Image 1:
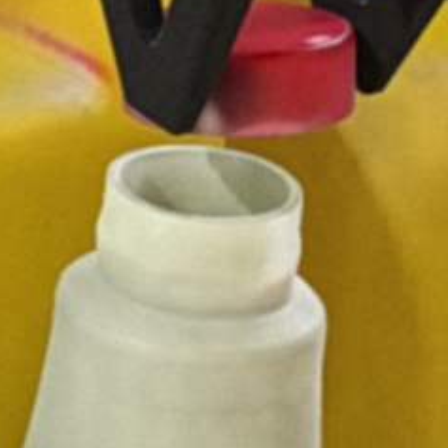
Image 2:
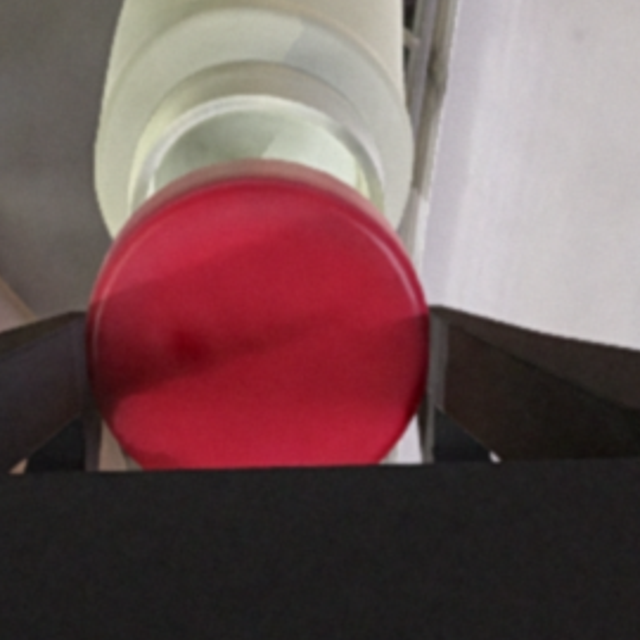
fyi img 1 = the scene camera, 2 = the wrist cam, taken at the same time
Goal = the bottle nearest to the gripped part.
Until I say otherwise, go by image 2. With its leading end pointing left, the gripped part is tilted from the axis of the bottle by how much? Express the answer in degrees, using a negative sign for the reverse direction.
-1

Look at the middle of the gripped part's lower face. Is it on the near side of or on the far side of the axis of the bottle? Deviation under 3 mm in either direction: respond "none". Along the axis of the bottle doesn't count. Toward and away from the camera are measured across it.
far side

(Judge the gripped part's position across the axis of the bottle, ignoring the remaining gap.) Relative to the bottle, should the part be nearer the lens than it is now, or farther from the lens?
Nearer

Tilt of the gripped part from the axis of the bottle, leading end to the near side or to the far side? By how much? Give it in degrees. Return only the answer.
8° to the far side
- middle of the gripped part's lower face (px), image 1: [238, 106]
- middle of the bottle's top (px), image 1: [205, 182]
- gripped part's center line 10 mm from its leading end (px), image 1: [239, 47]
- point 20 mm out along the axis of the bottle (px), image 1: [217, 71]
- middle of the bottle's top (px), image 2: [258, 222]
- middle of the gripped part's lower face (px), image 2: [259, 321]
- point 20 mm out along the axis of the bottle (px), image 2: [260, 281]
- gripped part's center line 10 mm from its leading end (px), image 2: [259, 345]
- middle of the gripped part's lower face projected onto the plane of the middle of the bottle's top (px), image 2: [257, 270]
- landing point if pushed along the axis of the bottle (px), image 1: [227, 196]

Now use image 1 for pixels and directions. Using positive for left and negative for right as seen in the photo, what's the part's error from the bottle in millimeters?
-4 mm

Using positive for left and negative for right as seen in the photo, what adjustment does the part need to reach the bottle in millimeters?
+4 mm

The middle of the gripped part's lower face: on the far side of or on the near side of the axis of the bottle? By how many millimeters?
5 mm to the near side
